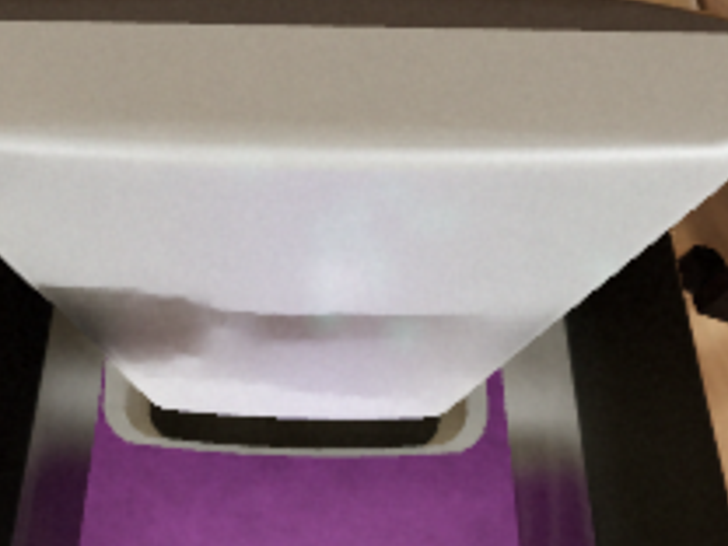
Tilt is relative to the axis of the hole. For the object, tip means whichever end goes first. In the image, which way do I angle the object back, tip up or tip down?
Tip up
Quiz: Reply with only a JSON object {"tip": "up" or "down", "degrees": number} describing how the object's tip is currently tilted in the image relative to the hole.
{"tip": "down", "degrees": 3}
